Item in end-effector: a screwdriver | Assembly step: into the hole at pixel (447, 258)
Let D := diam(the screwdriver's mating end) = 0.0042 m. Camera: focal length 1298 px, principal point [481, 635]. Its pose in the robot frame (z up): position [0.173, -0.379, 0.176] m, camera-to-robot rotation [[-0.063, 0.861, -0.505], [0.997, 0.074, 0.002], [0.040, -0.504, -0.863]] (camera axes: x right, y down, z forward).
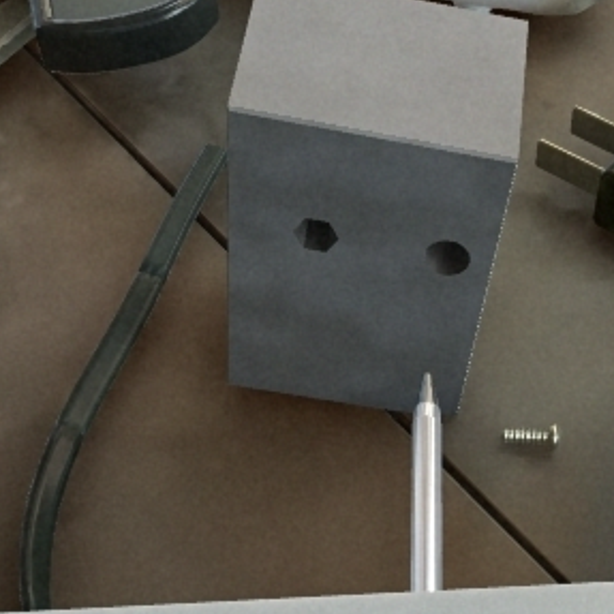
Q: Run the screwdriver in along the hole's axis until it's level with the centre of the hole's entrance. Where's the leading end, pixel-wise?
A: [434, 304]
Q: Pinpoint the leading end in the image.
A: [426, 374]
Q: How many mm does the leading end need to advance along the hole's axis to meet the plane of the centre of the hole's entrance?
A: 14.6 mm
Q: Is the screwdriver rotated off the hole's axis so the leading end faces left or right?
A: Left
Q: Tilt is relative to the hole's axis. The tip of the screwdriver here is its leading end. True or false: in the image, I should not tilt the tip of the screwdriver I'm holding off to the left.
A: True
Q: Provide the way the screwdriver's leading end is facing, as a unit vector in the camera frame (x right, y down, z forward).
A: [-0.02, -0.87, 0.49]
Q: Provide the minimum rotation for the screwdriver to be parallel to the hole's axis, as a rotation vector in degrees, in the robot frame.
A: [0, -1, -5]
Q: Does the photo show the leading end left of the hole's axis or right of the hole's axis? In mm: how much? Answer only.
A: 1.1 mm left
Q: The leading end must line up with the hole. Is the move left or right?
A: Right
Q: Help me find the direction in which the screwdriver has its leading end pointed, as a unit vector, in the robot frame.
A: [-1.00, -0.09, 0.02]
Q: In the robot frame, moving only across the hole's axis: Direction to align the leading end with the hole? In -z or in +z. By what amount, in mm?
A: 9.7 mm +z
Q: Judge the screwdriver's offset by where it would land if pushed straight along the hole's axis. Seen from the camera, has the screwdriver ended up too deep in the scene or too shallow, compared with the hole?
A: Too deep
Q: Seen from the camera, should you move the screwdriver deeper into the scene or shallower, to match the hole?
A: Shallower
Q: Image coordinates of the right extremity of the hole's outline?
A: [470, 261]
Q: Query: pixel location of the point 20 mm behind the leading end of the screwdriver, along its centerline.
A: [427, 482]
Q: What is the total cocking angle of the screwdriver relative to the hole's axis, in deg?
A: 5
